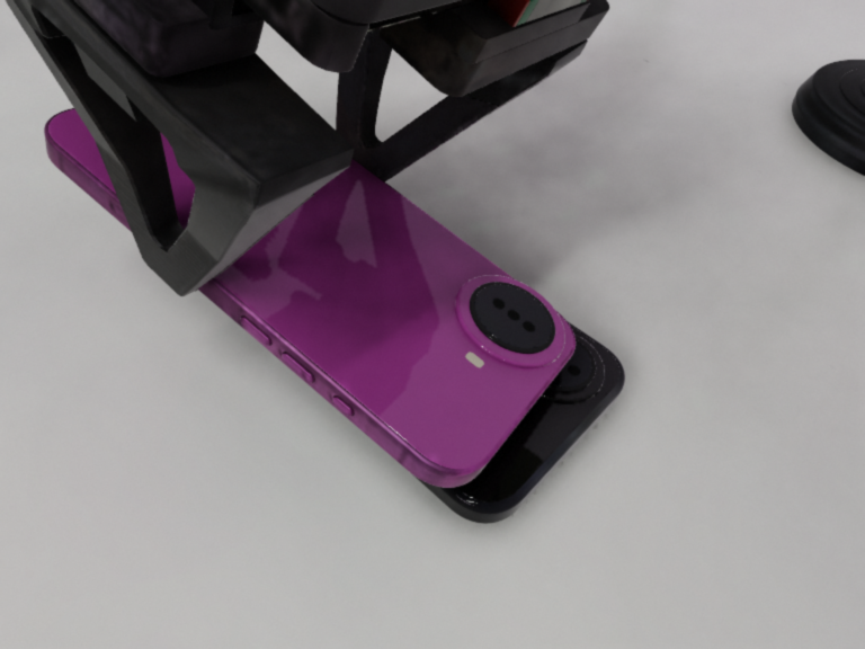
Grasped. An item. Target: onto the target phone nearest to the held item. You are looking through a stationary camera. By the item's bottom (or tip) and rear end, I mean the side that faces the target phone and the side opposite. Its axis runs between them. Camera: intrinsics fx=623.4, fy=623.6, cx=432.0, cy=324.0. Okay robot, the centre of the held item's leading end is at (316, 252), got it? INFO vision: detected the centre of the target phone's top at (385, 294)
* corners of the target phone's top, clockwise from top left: (155, 229), (321, 152), (642, 367), (492, 529)
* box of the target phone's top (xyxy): [155, 152, 642, 529]
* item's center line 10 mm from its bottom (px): (324, 226)
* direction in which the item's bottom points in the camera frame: [-0.33, 0.64, 0.70]
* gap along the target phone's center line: 22.1 mm
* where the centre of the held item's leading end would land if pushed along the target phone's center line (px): (320, 306)
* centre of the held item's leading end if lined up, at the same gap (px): (388, 241)
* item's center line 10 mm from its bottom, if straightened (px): (315, 224)
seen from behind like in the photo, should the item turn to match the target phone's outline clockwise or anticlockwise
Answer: clockwise
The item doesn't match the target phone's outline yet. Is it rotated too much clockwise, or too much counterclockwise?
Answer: It's rotated too much counterclockwise.
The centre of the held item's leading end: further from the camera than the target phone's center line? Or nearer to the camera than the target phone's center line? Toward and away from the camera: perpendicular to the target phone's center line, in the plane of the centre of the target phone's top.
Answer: nearer
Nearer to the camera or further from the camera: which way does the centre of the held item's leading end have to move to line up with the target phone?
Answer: further
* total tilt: 14°
